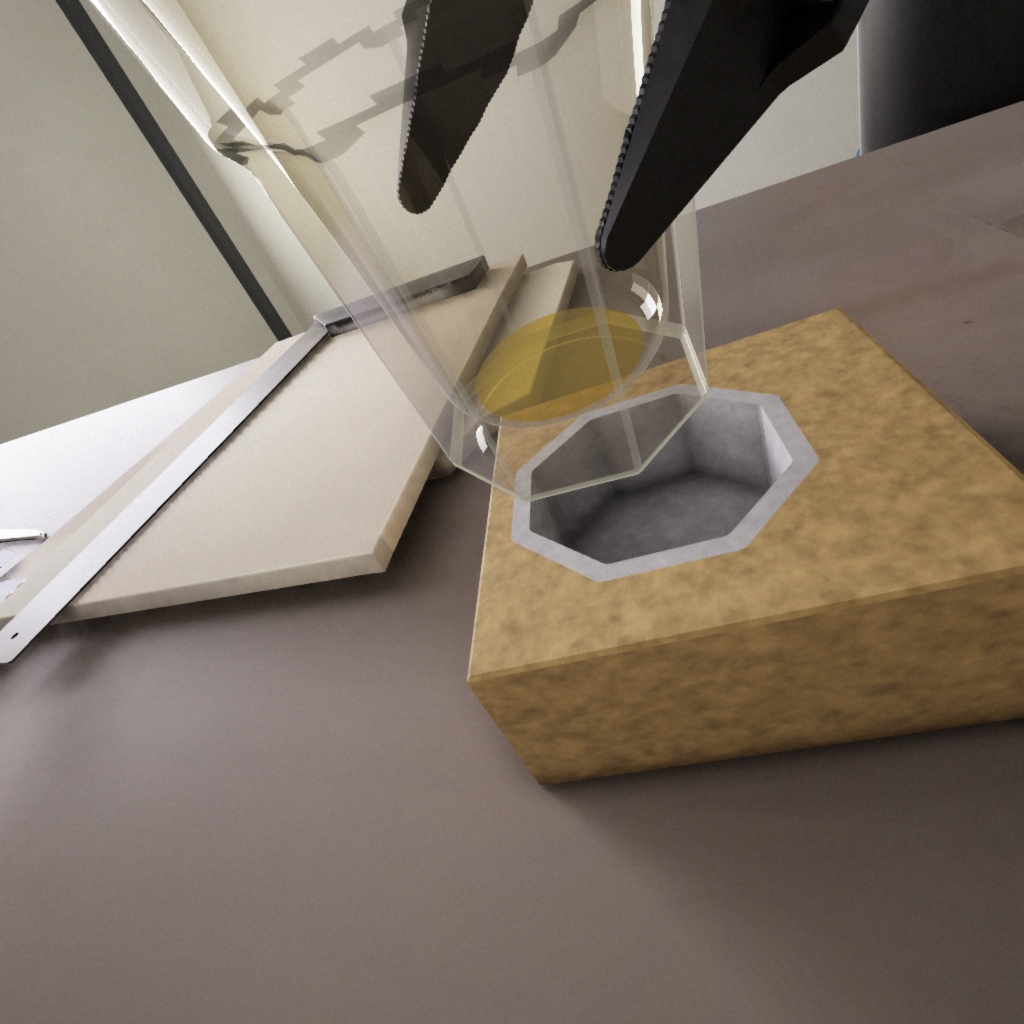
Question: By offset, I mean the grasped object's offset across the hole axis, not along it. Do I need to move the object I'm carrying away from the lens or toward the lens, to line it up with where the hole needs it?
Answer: I need to move it toward the lens.
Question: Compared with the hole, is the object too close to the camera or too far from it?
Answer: Too far
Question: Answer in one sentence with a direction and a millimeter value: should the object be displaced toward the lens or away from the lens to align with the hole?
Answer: It should be displaced 2 mm toward the lens.
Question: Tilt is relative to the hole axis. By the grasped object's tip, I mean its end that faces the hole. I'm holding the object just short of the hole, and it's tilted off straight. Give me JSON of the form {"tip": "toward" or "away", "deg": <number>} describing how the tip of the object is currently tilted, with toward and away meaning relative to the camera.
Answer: {"tip": "away", "deg": 11}
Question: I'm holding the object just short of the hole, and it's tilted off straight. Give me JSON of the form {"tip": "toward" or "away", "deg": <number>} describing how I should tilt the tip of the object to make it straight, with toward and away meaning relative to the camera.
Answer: {"tip": "toward", "deg": 11}
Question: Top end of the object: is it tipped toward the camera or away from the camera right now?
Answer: toward
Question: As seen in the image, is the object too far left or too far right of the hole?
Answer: Too far left
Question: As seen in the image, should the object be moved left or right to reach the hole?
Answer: Right
